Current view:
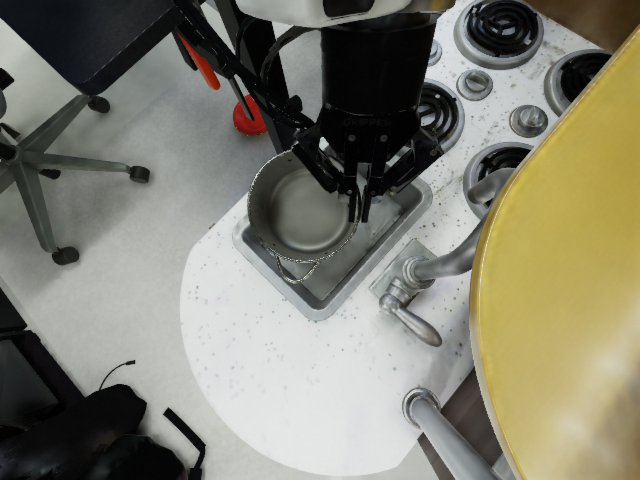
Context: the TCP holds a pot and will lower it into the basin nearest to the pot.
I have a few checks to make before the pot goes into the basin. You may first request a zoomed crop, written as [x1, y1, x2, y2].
[110, 50, 470, 410]
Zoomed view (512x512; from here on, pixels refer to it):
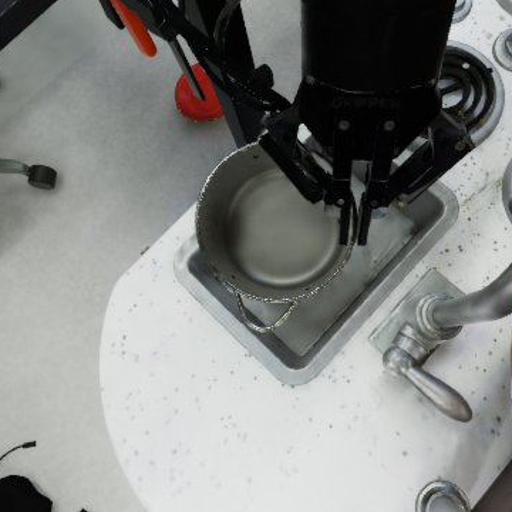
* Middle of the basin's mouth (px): (315, 235)
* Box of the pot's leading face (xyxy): [230, 172, 339, 282]
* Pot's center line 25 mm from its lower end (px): (281, 225)
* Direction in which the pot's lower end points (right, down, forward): [0.08, -0.03, 1.00]
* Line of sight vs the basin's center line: 17°
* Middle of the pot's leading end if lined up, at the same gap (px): (315, 228)

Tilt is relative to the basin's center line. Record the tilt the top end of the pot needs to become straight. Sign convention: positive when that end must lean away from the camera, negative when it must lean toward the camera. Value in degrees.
13°

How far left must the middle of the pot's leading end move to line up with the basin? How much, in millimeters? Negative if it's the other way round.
-29

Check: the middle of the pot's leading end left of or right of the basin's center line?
Left

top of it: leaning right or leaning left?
left

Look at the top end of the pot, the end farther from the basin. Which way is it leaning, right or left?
Left

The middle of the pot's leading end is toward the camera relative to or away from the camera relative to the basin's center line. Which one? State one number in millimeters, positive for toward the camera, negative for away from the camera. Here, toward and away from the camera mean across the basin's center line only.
-6

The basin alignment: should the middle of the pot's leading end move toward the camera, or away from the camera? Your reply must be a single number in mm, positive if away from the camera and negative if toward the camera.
-6
